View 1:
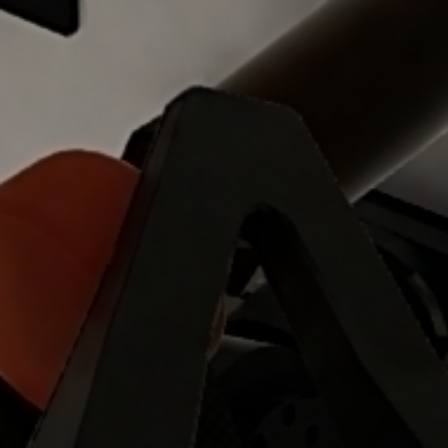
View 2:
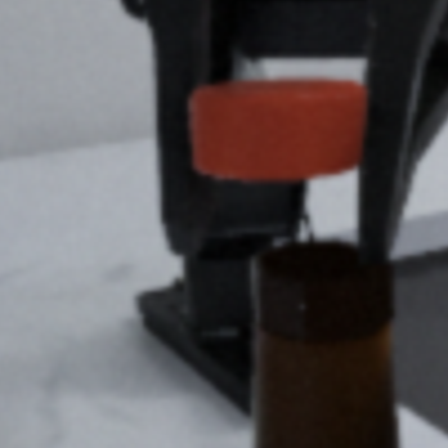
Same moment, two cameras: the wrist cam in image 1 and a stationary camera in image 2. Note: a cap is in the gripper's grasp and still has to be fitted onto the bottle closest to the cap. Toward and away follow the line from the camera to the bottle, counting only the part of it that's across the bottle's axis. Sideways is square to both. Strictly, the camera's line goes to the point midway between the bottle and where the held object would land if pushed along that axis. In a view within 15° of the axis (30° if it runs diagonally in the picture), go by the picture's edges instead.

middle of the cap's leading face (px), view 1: (123, 260)
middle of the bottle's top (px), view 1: (185, 214)
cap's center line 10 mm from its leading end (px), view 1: (63, 305)
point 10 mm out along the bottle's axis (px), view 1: (134, 250)
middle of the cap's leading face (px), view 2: (278, 165)
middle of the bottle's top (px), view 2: (319, 259)
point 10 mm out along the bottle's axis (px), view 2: (317, 205)
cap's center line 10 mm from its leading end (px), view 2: (276, 109)
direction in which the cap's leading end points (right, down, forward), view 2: [0.06, 0.98, 0.19]
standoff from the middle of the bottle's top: 17.2 mm
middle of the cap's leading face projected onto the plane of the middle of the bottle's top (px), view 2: (282, 257)
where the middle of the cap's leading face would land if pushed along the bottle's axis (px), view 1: (215, 195)
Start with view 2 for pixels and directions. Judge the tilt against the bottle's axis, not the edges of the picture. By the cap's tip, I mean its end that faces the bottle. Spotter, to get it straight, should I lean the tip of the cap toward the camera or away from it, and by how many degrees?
Away from the camera, 2°
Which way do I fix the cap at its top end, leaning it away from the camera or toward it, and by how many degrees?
Toward the camera, 2°
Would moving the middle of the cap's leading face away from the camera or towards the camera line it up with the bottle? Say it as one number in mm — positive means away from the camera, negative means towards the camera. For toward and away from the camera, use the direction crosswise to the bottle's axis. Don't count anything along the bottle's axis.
-1.3
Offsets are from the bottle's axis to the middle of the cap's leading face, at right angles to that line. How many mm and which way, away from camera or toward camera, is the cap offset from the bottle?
1.3 mm away from the camera.
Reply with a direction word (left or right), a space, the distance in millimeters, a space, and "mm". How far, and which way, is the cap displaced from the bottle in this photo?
left 6.6 mm
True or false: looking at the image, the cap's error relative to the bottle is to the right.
False
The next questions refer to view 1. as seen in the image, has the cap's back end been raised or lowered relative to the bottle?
it's been lowered.
